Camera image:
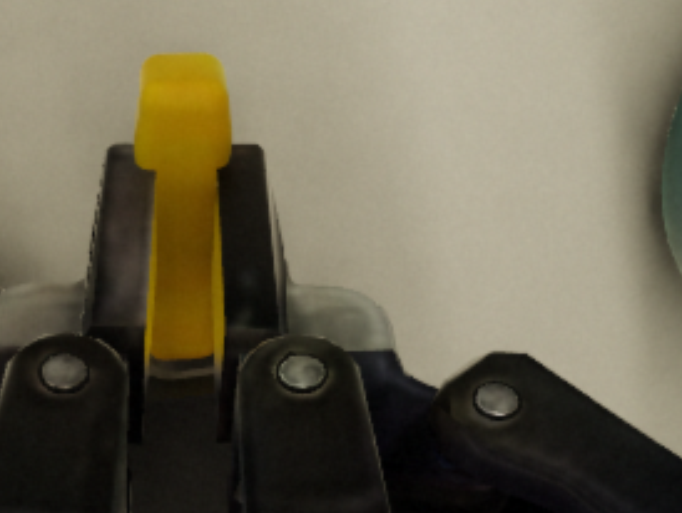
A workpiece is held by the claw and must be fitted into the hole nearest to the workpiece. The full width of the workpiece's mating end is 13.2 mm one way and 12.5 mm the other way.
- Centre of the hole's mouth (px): [197, 337]
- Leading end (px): [180, 341]
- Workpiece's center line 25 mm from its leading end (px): [181, 233]
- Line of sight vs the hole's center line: 45°
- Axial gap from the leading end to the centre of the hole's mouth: 1.6 mm
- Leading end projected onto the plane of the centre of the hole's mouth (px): [182, 347]
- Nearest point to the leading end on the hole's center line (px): [195, 331]
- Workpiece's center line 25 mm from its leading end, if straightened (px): [139, 231]

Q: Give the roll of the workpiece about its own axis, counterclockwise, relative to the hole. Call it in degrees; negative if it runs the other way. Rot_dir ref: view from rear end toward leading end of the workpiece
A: 4

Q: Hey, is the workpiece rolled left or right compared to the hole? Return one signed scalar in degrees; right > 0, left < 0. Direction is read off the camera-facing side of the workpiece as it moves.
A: 4

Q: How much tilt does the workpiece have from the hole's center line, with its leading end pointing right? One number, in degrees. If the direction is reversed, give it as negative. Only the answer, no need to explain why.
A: -13

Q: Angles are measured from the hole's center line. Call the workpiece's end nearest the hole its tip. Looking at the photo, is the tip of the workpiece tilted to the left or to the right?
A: To the left.

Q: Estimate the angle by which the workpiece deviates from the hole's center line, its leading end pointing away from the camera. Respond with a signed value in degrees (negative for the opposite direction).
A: 7

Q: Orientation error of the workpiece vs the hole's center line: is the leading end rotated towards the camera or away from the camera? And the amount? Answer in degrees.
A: 7° away
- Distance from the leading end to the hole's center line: 3.1 mm
